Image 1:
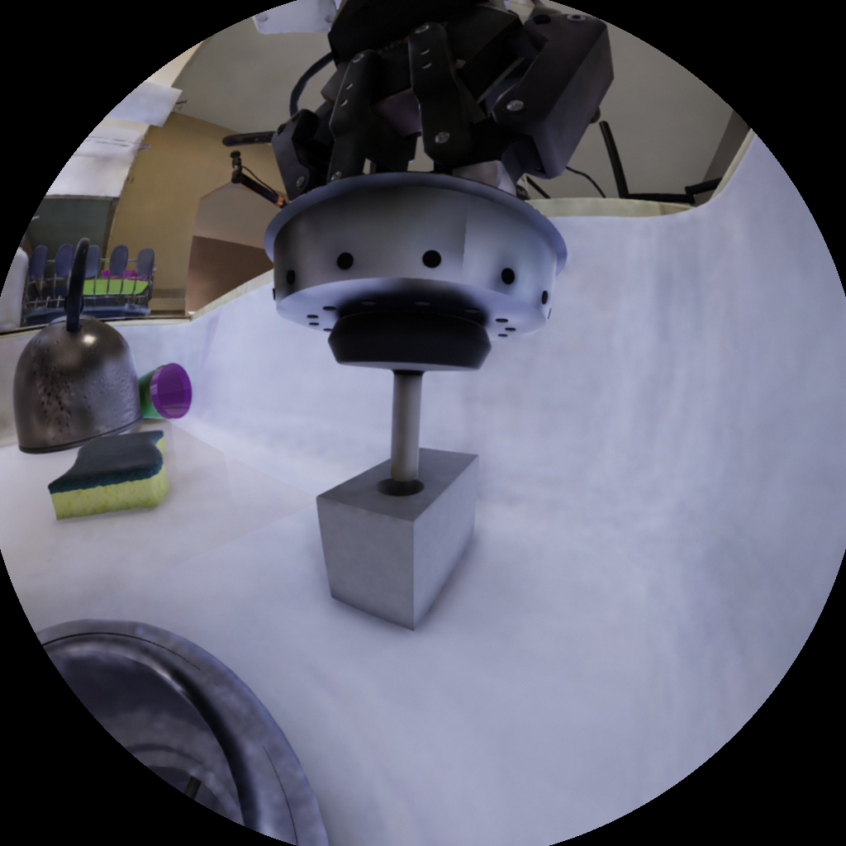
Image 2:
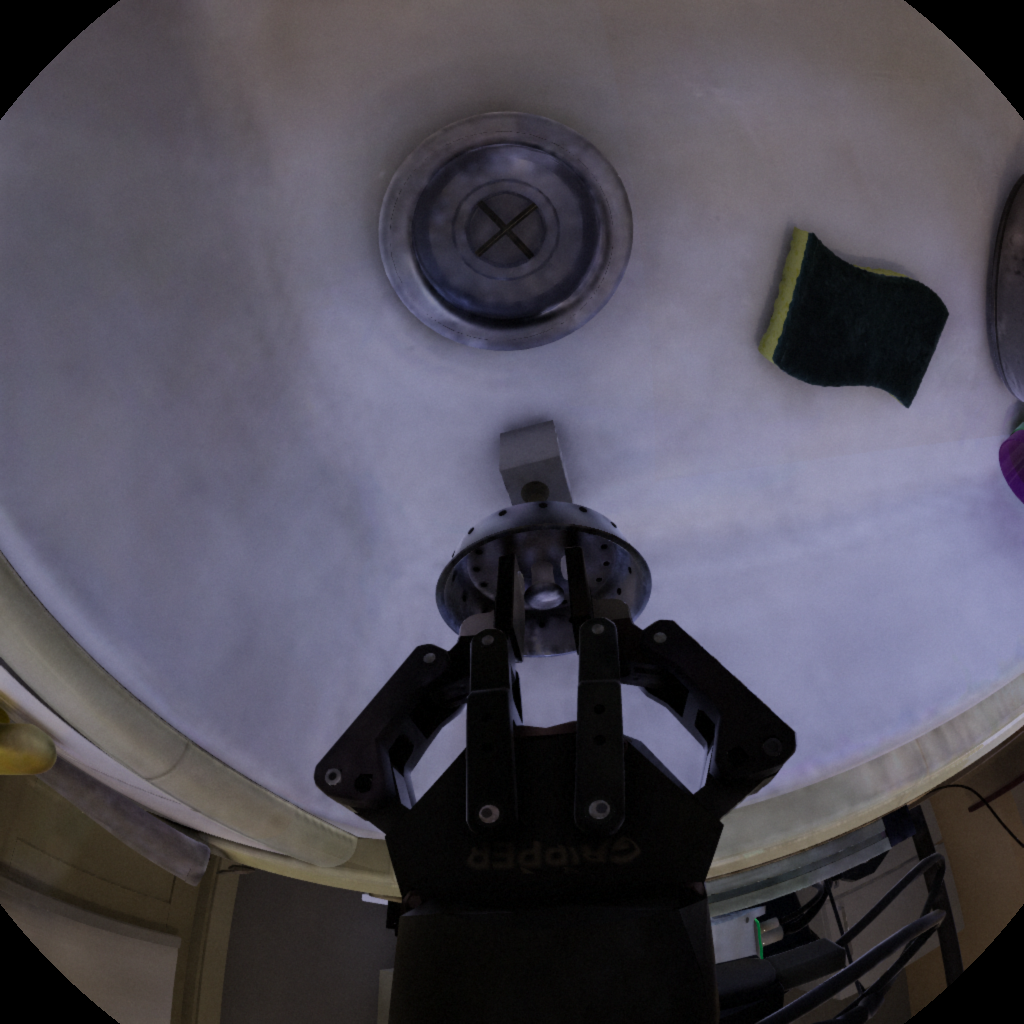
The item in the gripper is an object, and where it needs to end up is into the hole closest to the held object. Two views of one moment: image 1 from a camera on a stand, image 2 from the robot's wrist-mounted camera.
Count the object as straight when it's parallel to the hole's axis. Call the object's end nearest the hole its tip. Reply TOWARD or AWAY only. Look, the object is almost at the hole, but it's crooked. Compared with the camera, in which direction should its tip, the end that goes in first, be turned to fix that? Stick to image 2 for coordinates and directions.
AWAY
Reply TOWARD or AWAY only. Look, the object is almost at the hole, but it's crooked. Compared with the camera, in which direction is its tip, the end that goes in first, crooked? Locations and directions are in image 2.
TOWARD
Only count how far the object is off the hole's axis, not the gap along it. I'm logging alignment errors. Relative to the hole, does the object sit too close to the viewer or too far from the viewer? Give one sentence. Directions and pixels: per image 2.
It sits too far from the viewer.
